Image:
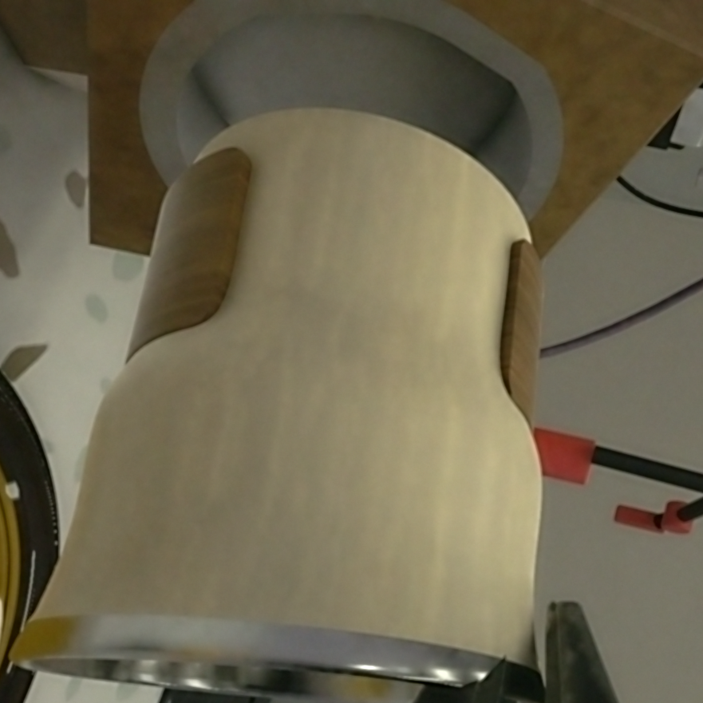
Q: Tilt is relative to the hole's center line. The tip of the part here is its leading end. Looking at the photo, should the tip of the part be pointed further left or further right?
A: It should be pointed further left.
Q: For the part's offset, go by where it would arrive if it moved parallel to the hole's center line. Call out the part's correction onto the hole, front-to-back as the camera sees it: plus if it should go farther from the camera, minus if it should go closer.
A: +5 mm
